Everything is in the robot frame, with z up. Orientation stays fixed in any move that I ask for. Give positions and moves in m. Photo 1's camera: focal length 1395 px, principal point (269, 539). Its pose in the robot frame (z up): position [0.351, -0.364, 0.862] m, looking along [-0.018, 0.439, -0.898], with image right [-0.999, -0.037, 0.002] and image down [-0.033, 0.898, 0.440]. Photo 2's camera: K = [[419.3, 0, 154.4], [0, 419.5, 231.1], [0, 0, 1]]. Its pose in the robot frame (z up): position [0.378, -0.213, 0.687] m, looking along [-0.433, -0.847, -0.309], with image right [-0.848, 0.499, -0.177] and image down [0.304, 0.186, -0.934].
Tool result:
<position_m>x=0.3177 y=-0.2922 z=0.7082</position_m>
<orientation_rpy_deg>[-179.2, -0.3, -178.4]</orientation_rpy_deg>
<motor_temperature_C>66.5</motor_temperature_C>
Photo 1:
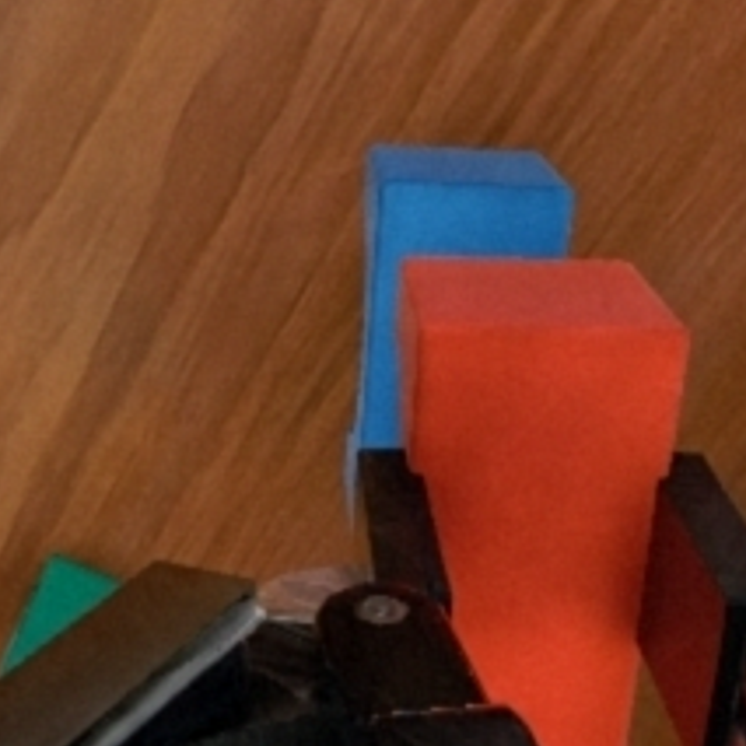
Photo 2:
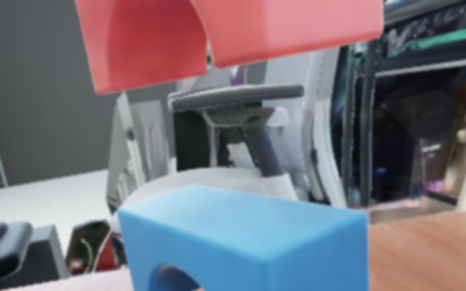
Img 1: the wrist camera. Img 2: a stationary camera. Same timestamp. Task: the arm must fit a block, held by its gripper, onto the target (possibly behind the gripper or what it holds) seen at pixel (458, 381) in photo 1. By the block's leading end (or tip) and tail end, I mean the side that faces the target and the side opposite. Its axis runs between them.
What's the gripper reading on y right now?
-0.2922 m

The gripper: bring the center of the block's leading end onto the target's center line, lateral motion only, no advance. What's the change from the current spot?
x=0.0012 y=-0.0023 z=0.0000

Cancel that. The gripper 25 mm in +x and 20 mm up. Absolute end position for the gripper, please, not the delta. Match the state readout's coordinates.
x=0.3427 y=-0.2922 z=0.7282
